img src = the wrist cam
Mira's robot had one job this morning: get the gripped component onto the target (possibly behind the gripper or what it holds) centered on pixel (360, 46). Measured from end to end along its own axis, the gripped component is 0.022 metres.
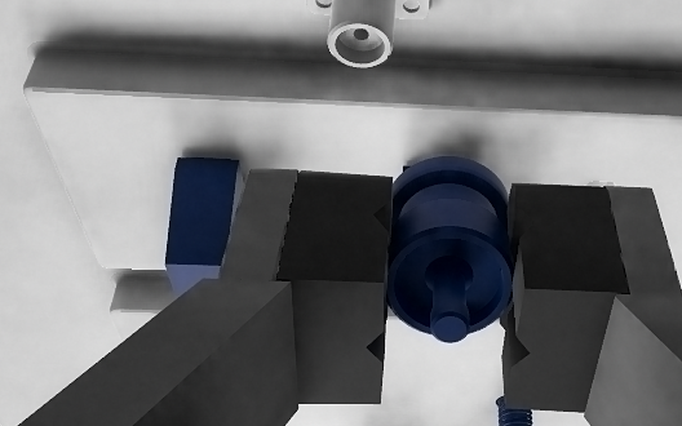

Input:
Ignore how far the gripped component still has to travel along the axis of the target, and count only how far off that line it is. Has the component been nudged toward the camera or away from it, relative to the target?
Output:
Away from it
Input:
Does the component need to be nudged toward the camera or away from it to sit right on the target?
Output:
Toward it
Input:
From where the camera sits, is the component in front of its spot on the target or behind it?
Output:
behind
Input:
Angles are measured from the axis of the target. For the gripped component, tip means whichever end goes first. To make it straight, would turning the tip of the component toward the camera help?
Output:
Yes
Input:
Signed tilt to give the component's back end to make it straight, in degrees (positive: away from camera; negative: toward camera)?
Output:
+24°
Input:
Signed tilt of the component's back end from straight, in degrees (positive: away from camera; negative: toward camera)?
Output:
-24°
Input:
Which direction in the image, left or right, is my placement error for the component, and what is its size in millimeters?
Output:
Right, 12 mm
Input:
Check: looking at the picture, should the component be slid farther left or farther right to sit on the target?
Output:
Farther left
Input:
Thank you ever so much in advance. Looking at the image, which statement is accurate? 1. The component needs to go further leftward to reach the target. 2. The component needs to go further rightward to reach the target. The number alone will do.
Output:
1
